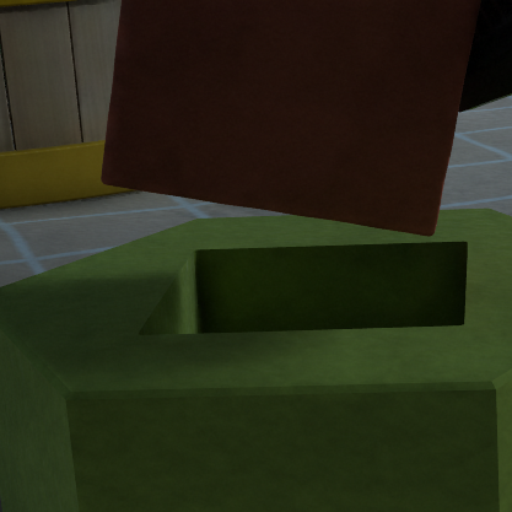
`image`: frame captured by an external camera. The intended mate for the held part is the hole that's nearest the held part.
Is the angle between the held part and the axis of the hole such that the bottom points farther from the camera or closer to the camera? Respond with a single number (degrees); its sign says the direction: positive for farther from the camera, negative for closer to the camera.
3
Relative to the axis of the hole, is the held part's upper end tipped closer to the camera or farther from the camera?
closer
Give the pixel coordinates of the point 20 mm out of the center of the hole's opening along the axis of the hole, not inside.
(304, 115)
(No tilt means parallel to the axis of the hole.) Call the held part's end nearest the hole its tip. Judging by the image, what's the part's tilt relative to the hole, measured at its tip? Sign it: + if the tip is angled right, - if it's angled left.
-13°
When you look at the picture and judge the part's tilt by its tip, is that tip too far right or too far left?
The tip is too far left.
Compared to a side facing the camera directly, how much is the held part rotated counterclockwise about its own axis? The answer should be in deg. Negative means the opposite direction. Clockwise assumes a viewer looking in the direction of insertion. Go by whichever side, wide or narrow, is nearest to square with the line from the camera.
0
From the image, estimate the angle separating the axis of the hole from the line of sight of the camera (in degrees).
74°
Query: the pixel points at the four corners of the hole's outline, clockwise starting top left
(194, 249), (467, 240), (464, 325), (135, 335)
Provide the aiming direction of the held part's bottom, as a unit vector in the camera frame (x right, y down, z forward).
[-0.17, 0.92, 0.35]
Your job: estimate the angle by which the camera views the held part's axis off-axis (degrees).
75°
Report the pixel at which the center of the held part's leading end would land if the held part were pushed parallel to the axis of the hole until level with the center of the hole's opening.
(283, 295)
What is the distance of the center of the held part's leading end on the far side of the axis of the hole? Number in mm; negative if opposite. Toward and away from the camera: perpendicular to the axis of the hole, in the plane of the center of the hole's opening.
-4
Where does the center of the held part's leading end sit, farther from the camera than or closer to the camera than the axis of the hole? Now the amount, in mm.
closer, 4 mm
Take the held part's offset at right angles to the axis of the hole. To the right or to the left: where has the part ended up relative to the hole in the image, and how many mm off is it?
To the left, 4 mm
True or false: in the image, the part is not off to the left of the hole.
False
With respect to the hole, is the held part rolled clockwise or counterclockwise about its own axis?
counterclockwise
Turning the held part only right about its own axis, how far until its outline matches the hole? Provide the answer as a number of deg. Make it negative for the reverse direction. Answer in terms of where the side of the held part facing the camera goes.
-5
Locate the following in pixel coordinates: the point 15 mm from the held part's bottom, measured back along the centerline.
(295, 39)
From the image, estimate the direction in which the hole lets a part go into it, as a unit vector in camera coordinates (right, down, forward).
[0.06, 0.95, 0.32]
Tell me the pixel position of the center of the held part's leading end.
(274, 171)
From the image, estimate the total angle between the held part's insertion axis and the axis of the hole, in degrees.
13°
